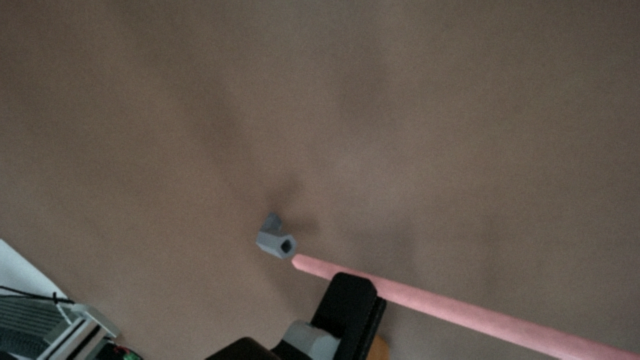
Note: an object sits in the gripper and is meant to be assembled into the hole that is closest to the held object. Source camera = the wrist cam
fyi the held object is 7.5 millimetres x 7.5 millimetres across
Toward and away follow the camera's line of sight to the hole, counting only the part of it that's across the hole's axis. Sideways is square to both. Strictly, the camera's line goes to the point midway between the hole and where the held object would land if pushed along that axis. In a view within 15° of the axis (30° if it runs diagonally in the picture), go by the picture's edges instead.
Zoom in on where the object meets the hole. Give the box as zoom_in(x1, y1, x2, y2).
zoom_in(250, 200, 350, 300)
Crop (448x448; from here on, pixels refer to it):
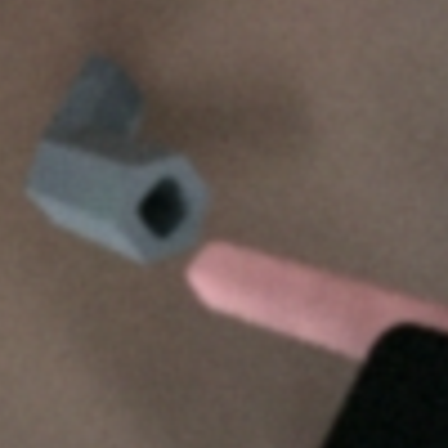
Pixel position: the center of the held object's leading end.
(204, 270)
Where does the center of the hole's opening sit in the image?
(164, 207)
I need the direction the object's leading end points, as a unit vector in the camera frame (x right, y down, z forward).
[-0.69, 0.03, 0.72]
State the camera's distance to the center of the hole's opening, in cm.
18.5 cm
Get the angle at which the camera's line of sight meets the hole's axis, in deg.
33 degrees
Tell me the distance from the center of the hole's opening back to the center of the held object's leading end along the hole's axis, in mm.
19 mm
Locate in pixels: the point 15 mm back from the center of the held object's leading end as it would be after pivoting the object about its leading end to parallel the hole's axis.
(266, 296)
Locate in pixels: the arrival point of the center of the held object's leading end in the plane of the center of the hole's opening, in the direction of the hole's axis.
(139, 242)
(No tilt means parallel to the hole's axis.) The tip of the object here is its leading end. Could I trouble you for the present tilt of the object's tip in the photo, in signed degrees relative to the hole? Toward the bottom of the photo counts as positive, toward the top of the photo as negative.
+3°
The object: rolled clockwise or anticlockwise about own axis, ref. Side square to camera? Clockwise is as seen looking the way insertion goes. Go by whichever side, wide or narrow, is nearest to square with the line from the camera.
Clockwise
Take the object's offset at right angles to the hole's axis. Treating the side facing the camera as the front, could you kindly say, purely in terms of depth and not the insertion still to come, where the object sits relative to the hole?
In front of it
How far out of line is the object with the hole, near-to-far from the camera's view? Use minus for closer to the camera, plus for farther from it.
-2 mm
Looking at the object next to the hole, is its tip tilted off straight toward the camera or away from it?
Its tip is tilted off toward the camera.
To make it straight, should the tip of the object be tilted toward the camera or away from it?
The tip should be tilted 5° away from the camera.
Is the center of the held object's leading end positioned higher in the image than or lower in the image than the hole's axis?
Lower
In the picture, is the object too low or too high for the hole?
It's too low in the picture.
